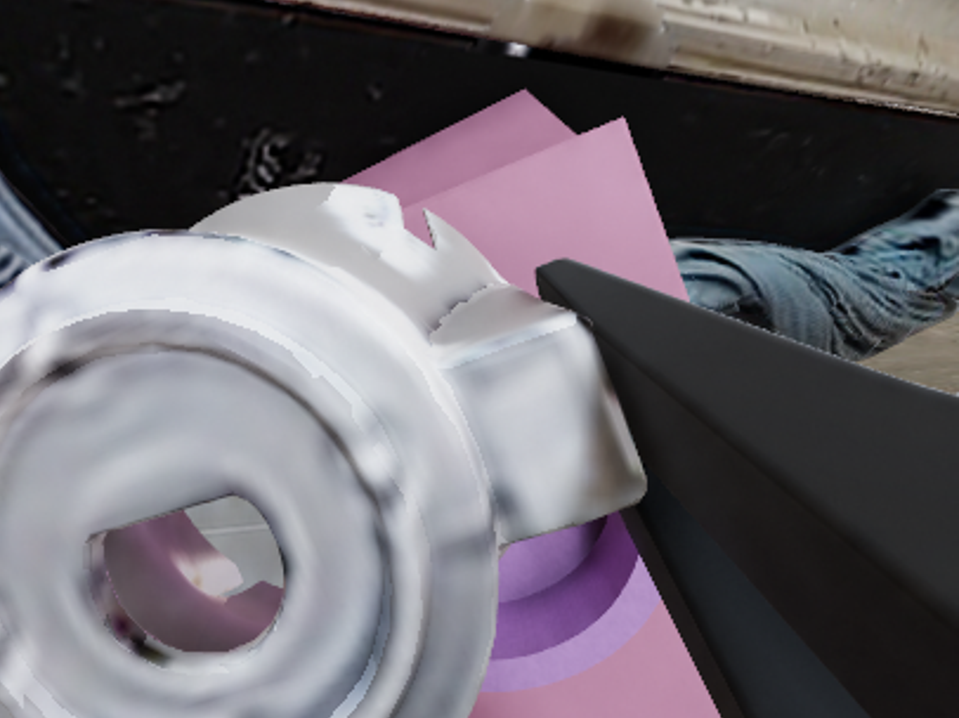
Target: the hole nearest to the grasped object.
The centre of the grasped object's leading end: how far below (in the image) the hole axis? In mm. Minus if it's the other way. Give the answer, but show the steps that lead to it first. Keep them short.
Leading end at (328, 403), hole at (477, 509)
Gap along the axis ≈ 42.0 mm
Pushed straight in, it lands at (366, 368)
Its miss has a component of 136.6 px up in the image
Scale that way ≈ 4.48 px/mm
Offset = 136.6 / 4.48 = 30.5 mm
=> -30.5
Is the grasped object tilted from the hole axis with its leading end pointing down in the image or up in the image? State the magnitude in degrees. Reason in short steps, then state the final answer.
Leading end at (328, 403)
50 mm back along its center line: (192, 533)
If it were straight, that would be at (195, 527)
The difference has a component of 6.2 px down in the image
At about 13.09 px/mm, that's 6.2 / 13.09 = 0.5 mm
Its rear end leans asin(0.5 / 50) = 1° that way, so its leading end points up in the image
=> up, 1°
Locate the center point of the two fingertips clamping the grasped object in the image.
(270, 426)
